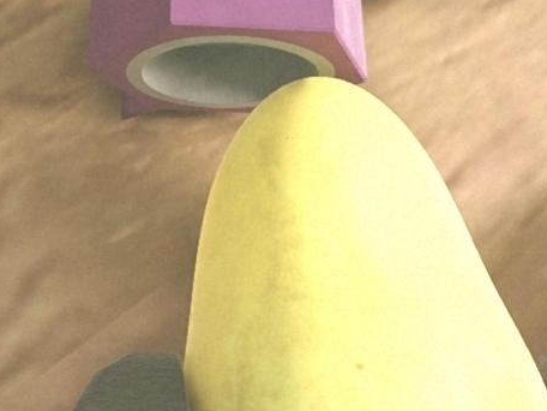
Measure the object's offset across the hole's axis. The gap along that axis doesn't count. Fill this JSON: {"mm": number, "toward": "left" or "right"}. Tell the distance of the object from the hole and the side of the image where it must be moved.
{"mm": 17.4, "toward": "left"}
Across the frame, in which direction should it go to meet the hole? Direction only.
left
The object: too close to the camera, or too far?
Too close
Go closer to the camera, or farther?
Farther.
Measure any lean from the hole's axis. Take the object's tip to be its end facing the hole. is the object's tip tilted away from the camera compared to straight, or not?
yes
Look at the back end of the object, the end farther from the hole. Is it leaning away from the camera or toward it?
Toward it
